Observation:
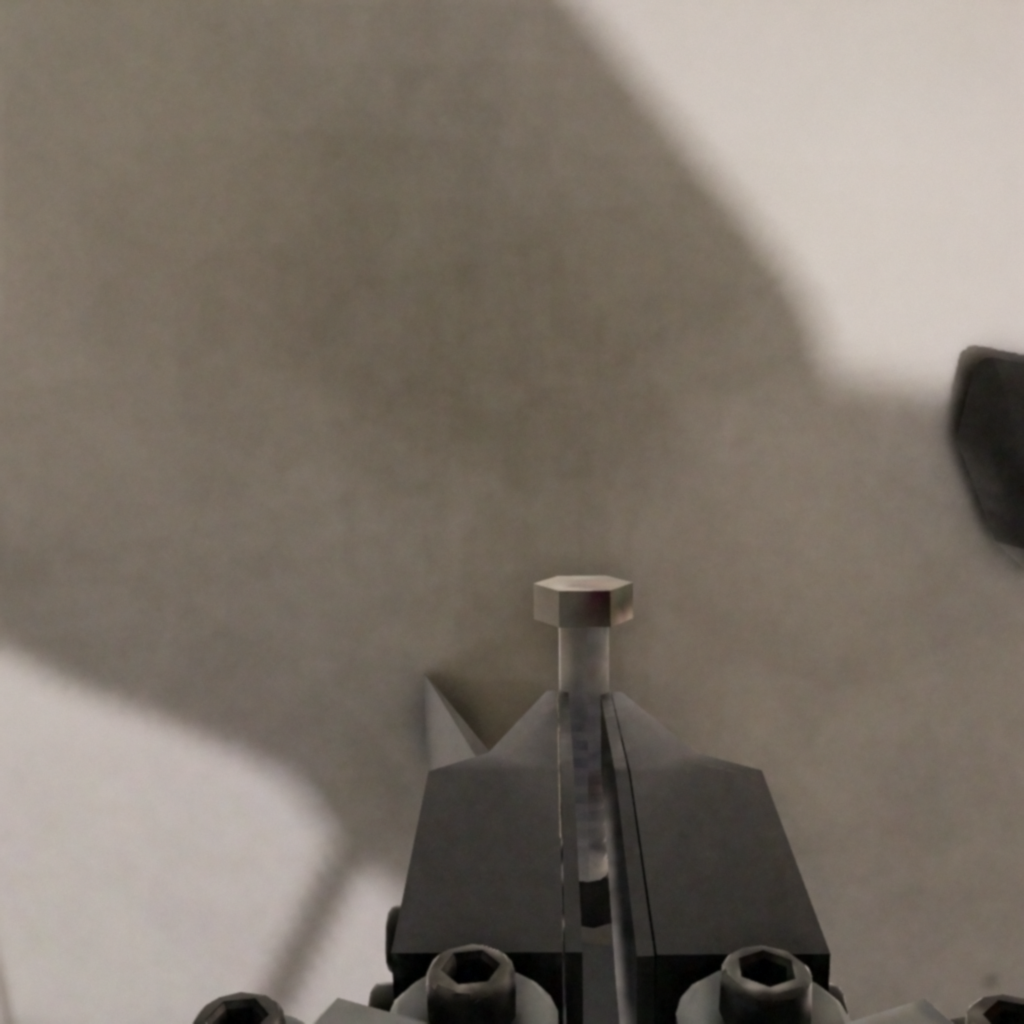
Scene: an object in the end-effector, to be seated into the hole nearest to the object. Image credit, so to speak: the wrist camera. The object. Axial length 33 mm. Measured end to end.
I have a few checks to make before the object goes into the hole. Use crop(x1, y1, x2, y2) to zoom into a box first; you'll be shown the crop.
crop(400, 520, 820, 940)
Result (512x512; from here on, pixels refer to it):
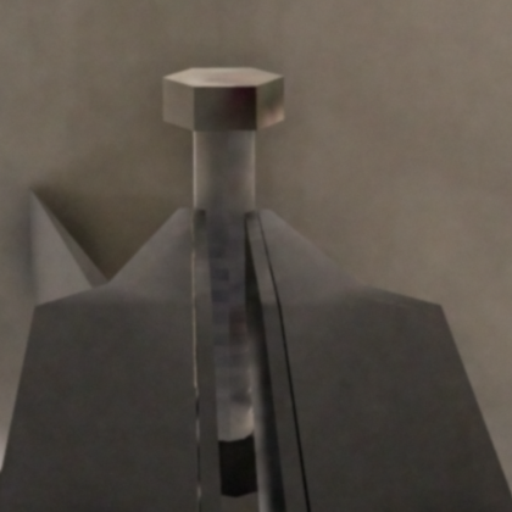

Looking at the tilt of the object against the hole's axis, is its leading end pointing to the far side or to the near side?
near side

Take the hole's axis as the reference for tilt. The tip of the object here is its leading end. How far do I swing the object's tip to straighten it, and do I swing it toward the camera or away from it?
15°, away from the camera

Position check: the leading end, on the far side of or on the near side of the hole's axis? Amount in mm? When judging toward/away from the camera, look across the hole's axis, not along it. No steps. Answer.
0.2 mm to the near side

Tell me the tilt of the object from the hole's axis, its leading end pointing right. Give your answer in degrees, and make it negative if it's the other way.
1
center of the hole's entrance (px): (228, 463)
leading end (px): (226, 430)
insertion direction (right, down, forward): [0.01, 0.93, 0.37]
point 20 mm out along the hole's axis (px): (231, 282)
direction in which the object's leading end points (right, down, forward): [0.01, 0.99, 0.11]
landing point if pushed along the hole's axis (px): (225, 464)
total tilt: 15°
